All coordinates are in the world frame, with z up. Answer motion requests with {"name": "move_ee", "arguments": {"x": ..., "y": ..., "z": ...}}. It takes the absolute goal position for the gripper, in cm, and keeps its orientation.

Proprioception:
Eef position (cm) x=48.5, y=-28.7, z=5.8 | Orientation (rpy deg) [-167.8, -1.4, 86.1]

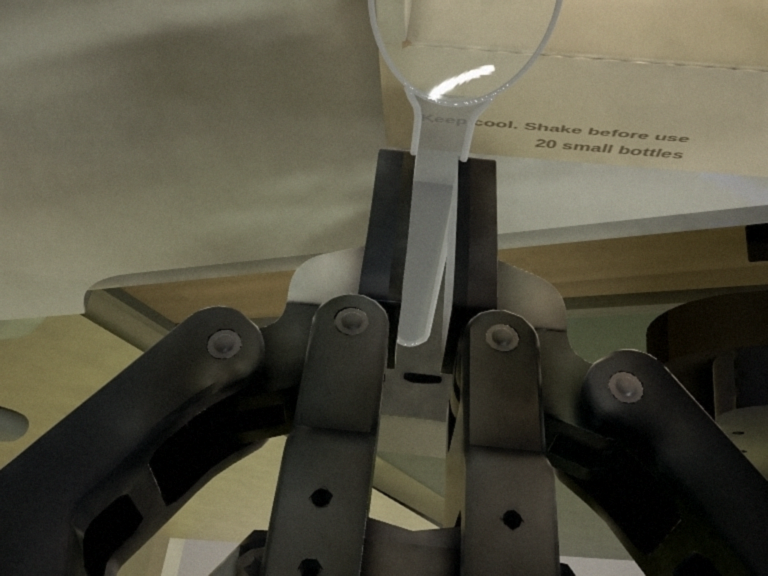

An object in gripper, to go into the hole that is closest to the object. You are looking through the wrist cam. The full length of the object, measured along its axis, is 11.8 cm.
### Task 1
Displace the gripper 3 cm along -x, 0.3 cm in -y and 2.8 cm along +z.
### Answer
{"name": "move_ee", "arguments": {"x": 45.5, "y": -29.0, "z": 8.6}}
